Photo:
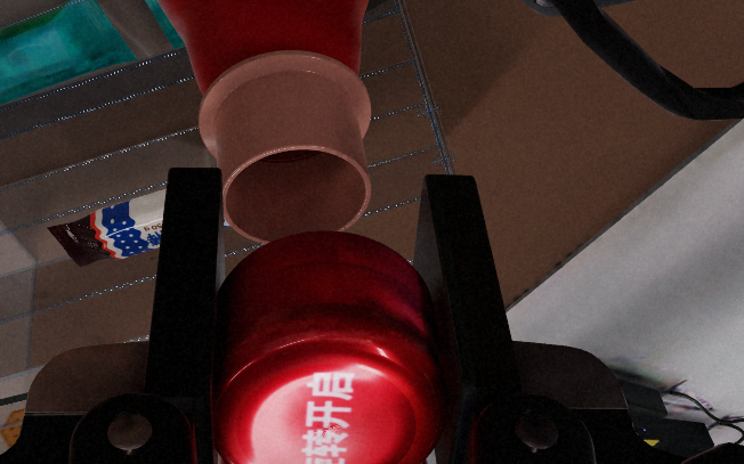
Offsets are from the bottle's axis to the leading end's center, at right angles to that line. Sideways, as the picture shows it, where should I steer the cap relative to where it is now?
Further left

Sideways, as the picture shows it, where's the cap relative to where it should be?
Too far right

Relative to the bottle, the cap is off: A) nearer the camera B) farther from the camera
A

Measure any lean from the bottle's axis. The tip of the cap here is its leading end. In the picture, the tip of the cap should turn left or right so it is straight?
left

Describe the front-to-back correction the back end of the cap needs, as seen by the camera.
Leaning away from the camera

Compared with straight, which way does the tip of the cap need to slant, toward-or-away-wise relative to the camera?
Toward the camera
